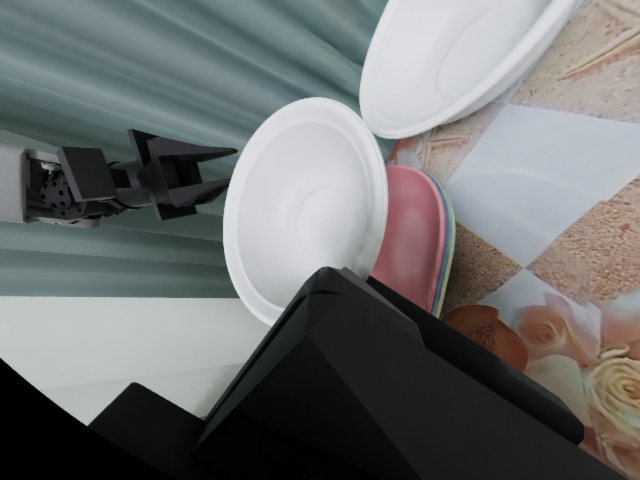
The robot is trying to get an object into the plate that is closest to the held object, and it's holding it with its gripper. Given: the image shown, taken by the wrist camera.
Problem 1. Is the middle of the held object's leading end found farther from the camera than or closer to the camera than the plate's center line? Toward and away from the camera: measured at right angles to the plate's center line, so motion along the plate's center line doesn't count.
farther
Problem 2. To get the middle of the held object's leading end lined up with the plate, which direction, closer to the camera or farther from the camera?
closer
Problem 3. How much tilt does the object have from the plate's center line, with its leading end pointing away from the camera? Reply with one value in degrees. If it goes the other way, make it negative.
21
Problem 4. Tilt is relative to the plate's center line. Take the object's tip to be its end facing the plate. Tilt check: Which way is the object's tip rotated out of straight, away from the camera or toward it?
The tip is rotated 21° away from the camera.
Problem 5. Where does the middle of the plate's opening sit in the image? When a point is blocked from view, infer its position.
x=350, y=258
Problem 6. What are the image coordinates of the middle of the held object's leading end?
x=322, y=223
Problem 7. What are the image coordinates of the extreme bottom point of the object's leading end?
x=314, y=274
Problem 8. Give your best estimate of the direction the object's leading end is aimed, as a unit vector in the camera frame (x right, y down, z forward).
[0.64, 0.07, 0.77]
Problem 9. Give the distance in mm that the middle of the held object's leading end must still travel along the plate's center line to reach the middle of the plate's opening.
28.8 mm
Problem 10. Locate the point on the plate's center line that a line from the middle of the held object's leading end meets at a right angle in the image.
x=320, y=254
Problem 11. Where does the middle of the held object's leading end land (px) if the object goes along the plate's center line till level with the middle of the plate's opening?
x=351, y=229
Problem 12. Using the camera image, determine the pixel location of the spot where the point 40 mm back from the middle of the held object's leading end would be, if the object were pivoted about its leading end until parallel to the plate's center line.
x=271, y=213
